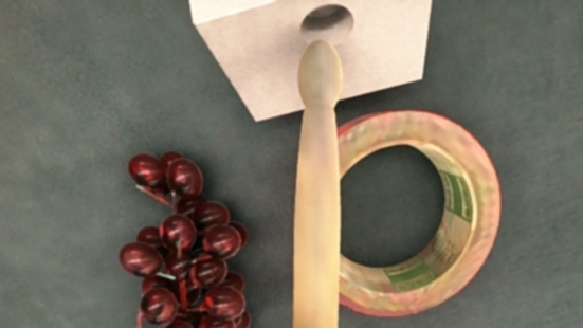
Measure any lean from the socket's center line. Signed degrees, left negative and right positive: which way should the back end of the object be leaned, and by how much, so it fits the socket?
+13°
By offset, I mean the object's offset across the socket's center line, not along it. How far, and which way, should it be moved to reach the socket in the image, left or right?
3 mm right
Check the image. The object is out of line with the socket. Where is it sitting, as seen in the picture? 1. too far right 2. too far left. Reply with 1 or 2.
2
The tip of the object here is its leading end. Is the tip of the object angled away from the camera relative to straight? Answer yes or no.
no
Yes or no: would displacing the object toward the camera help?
No
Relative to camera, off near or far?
Near
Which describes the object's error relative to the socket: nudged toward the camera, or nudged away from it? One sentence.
It's nudged toward the camera.
